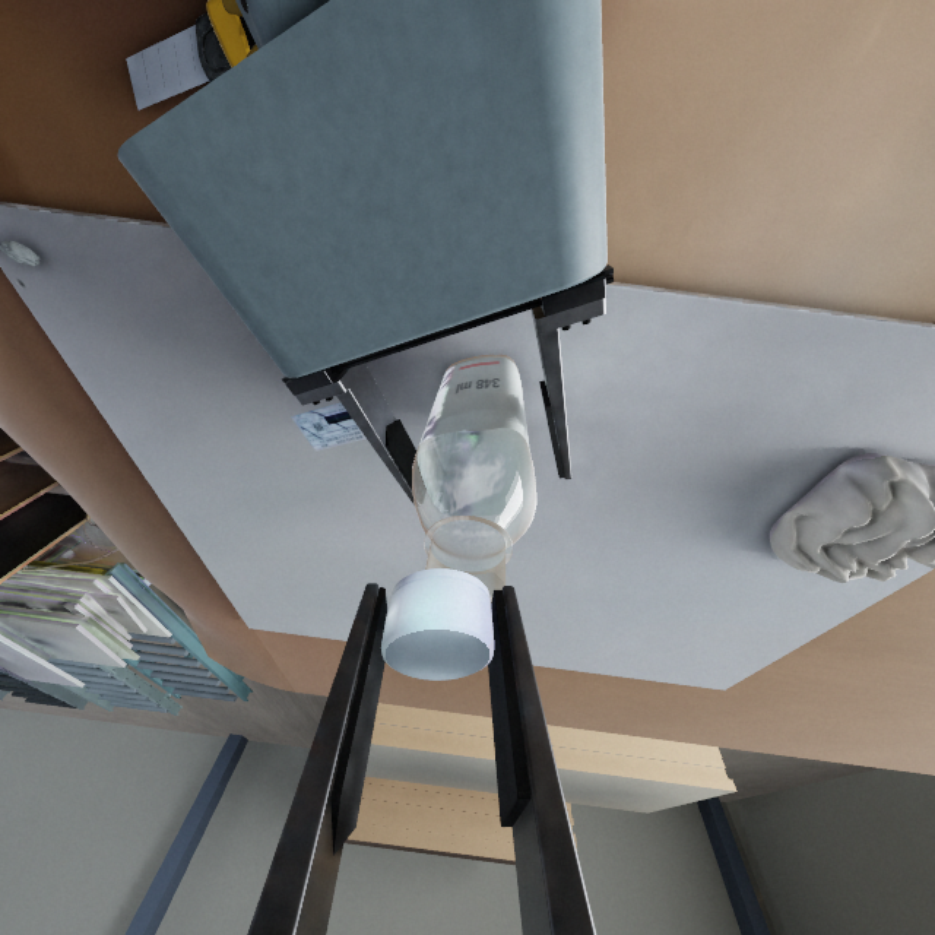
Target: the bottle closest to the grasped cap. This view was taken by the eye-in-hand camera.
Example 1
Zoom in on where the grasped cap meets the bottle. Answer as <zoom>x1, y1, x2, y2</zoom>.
<zoom>320, 460, 550, 690</zoom>
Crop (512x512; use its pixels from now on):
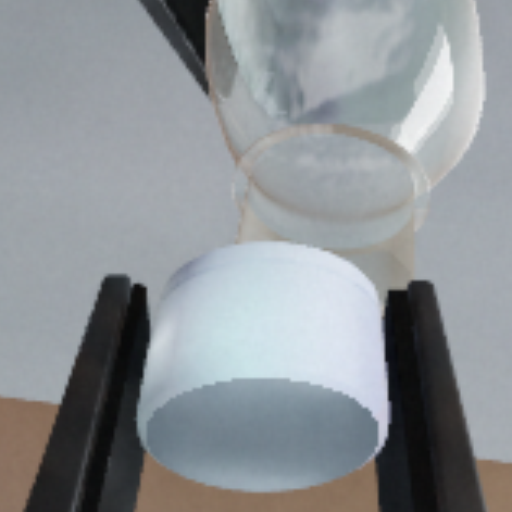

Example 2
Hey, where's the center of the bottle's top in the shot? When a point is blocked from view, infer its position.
[321, 287]

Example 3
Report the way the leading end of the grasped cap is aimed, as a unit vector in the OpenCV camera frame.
[-0.02, -0.57, 0.82]

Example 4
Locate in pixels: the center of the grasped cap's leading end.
[269, 312]

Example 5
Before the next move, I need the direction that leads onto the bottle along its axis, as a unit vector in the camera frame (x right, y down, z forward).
[0.08, -0.61, 0.79]

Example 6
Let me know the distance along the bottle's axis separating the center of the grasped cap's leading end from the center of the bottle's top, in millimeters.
5.7

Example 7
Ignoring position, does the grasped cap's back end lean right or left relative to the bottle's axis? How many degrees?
6° right

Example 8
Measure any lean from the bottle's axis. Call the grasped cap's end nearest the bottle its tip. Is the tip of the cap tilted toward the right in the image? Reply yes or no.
no

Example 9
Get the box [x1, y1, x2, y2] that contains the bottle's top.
[229, 231, 415, 336]

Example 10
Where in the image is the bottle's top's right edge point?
[415, 299]

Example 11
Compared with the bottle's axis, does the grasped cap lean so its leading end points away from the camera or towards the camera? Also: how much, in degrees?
4° away

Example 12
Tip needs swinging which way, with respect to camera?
Toward the camera.

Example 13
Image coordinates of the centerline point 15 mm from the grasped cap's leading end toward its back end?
[265, 401]
